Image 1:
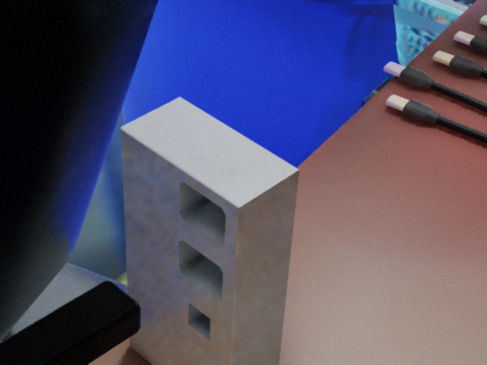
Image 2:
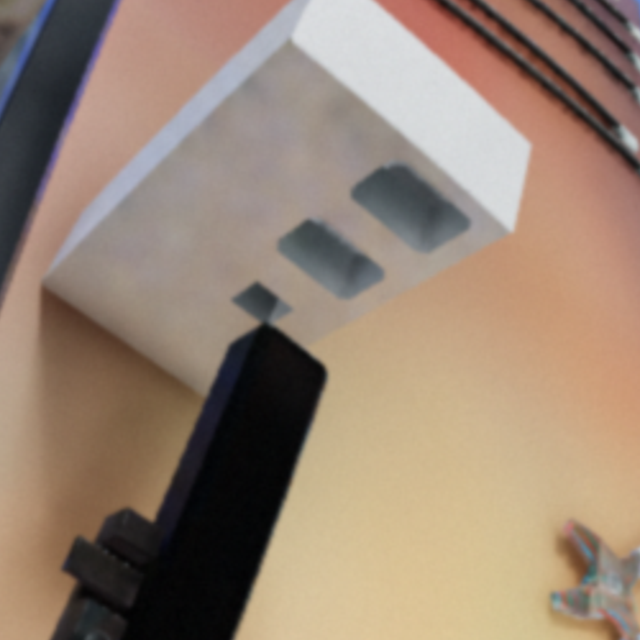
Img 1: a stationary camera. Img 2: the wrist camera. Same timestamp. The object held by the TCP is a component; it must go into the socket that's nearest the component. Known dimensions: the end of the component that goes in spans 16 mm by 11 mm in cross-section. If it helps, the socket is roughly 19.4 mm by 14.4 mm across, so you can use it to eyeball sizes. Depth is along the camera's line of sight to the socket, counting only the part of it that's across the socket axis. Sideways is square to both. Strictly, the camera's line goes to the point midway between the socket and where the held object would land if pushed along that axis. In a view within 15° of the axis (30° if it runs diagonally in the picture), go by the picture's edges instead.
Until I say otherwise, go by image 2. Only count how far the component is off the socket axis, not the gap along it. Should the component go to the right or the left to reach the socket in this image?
The right
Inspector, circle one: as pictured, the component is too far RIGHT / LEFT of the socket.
Left
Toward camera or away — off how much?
3.5 mm toward the camera.
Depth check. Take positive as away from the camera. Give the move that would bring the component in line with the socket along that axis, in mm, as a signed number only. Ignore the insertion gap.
+3.5
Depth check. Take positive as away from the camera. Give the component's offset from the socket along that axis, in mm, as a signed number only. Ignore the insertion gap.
-3.5
